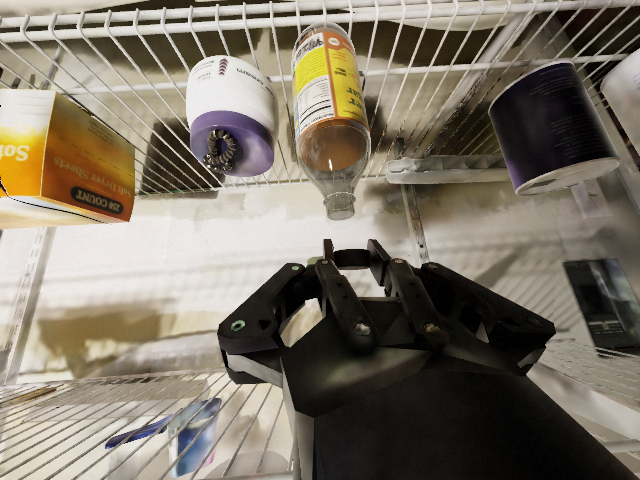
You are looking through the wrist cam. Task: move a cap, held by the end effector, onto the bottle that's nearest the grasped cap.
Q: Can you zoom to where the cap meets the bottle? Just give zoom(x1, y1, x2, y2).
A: zoom(280, 180, 390, 290)
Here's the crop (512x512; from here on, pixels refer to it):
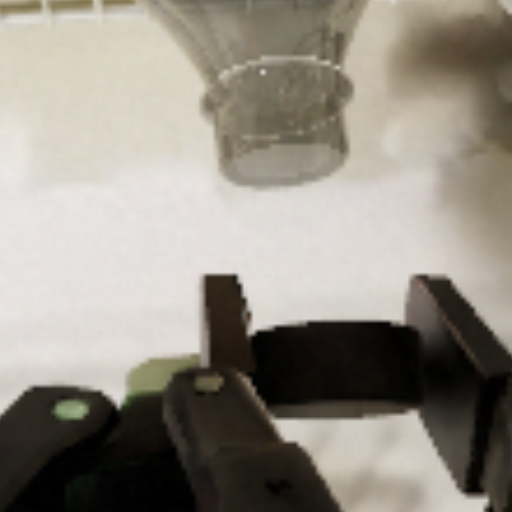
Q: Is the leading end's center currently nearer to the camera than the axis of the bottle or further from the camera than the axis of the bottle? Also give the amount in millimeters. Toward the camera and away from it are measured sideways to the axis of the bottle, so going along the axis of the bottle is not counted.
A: Unclear from this view: probably between 13 mm nearer and 2 mm nearer. I'd look again from closer, or from another side.
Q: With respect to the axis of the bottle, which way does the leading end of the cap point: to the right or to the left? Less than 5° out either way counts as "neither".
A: neither
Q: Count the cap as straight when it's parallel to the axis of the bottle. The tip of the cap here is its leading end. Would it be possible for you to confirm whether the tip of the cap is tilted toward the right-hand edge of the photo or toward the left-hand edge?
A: It is tilted toward the right-hand edge.
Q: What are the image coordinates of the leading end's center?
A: (331, 337)
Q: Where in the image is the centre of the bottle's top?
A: (283, 168)
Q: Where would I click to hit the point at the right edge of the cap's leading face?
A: (421, 333)
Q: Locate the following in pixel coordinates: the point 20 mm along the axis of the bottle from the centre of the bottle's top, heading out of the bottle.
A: (293, 271)
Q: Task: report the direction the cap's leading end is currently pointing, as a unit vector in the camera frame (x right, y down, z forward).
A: [-0.01, -0.97, 0.25]
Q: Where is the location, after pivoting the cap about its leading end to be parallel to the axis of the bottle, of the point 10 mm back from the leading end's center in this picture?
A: (337, 395)
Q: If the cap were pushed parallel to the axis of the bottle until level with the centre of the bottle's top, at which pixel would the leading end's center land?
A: (311, 156)
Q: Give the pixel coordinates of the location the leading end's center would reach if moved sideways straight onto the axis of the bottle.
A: (301, 344)
